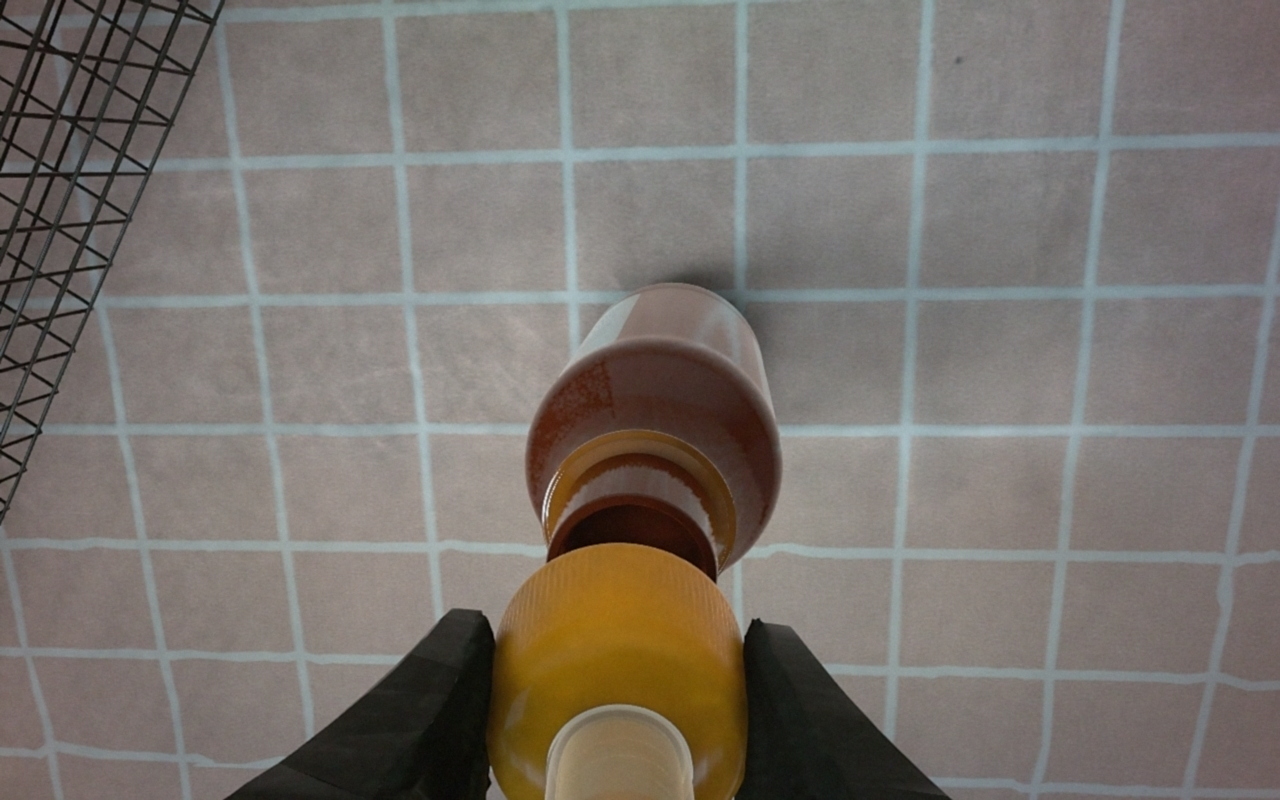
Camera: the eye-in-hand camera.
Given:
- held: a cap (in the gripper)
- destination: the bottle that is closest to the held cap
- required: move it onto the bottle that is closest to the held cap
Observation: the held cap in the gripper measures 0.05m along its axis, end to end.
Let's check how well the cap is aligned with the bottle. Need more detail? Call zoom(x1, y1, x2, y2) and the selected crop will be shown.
zoom(490, 370, 920, 800)
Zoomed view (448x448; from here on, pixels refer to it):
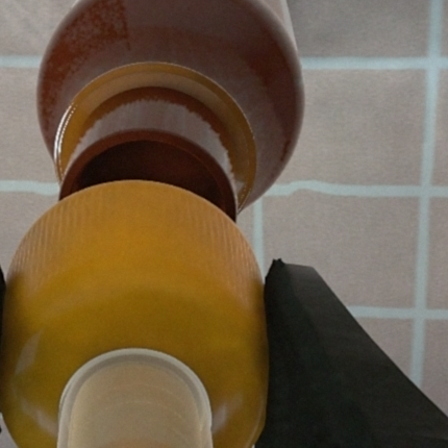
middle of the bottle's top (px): [146, 213]
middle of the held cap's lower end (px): [134, 296]
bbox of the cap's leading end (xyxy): [5, 178, 262, 406]
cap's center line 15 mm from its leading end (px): [132, 370]
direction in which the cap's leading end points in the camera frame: [0.00, -0.27, 0.96]
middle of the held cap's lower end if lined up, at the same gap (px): [137, 258]
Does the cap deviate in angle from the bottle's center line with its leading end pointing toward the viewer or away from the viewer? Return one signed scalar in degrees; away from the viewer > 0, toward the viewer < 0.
0
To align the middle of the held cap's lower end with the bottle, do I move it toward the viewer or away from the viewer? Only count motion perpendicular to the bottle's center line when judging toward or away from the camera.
toward
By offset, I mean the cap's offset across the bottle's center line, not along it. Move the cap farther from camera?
No
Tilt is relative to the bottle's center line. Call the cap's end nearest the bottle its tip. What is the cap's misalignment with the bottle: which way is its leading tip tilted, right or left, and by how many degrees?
Left, 5 degrees
